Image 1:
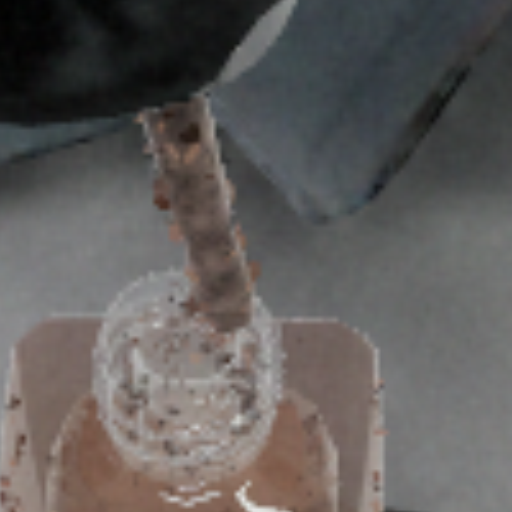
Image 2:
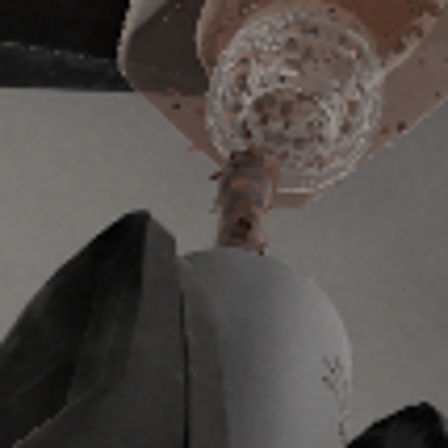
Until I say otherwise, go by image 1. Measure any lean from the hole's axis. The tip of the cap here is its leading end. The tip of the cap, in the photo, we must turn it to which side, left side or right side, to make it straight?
left
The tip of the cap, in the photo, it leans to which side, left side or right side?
right
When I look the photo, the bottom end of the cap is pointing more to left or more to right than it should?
right
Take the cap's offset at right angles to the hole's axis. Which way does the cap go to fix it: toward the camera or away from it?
Away from the camera, 0.6 mm.
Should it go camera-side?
No.
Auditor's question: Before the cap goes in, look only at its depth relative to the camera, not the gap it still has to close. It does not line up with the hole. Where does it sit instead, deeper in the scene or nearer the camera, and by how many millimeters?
Nearer the camera, 0.6 mm
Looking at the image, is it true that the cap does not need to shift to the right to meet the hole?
Yes
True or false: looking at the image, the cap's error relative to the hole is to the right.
True
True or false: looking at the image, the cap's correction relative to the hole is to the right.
False
